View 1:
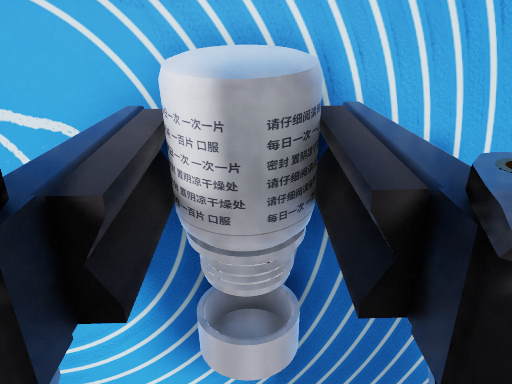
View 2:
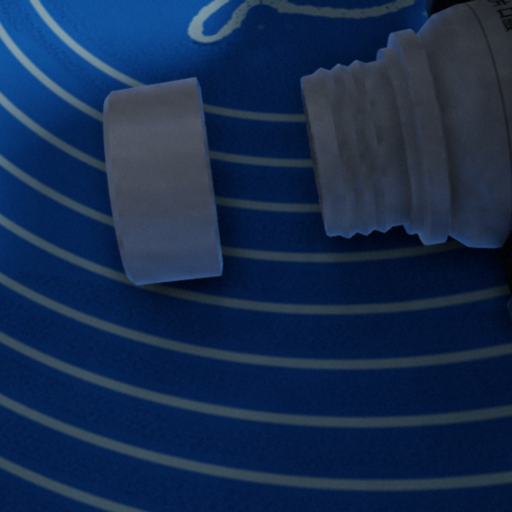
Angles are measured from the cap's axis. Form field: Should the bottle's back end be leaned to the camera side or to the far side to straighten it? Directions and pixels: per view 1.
The back end should be leaned 5° to the far side.
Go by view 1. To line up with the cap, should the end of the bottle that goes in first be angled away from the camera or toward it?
toward
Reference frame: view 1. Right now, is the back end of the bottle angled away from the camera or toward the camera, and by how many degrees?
Toward the camera, 5 degrees
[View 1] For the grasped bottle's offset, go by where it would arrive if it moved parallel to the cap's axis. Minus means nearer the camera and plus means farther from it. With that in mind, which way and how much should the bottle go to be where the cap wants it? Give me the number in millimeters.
+2 mm
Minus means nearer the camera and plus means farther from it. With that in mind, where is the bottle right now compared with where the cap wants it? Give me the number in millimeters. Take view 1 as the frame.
-2 mm
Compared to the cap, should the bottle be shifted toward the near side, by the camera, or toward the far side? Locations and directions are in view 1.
Toward the far side, 2 mm.
